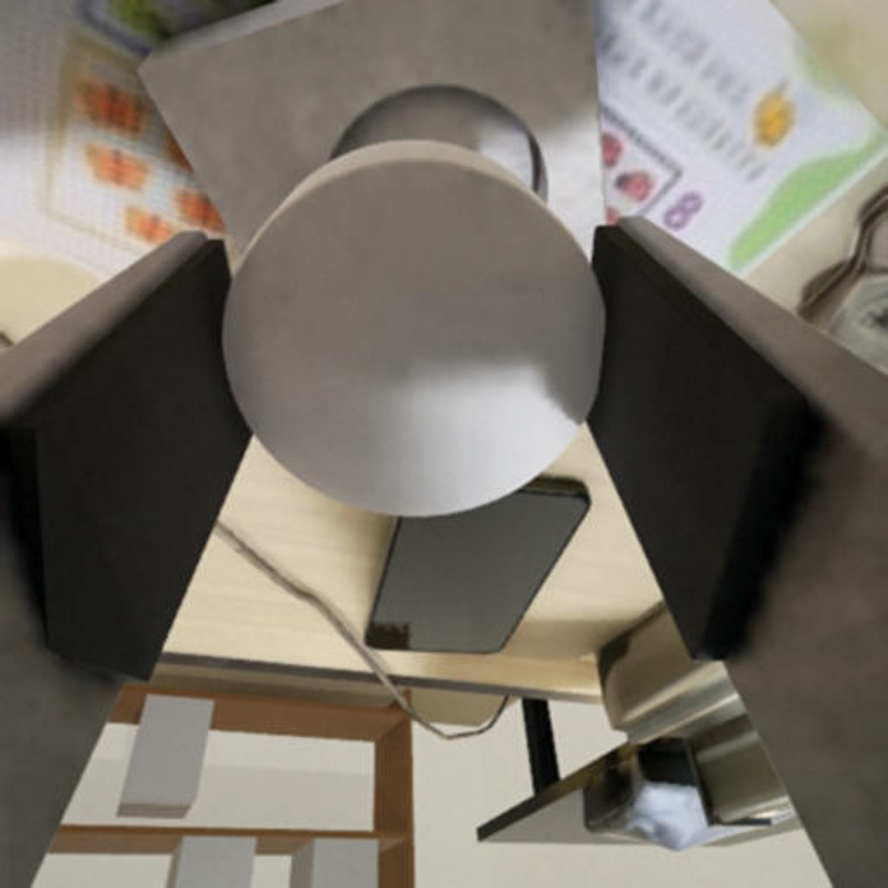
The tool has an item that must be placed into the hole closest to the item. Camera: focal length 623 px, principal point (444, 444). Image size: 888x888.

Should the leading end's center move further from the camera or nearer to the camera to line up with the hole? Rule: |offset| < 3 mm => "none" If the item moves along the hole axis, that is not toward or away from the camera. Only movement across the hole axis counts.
Further
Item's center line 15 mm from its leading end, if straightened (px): (418, 380)
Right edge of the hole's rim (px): (547, 198)
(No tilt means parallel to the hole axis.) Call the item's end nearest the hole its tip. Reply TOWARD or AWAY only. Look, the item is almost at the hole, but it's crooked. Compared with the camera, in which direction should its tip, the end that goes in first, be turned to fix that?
TOWARD
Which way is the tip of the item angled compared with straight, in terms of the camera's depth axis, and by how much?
Away from the camera, 17°
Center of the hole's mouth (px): (436, 205)
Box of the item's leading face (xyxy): [251, 140, 575, 452]
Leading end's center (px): (416, 317)
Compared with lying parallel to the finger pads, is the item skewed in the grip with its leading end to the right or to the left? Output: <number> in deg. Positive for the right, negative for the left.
-1
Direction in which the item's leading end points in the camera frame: [-0.05, -0.53, 0.85]
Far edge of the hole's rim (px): (441, 298)
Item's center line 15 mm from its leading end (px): (417, 354)
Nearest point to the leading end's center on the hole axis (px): (452, 377)
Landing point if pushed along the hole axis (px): (409, 150)
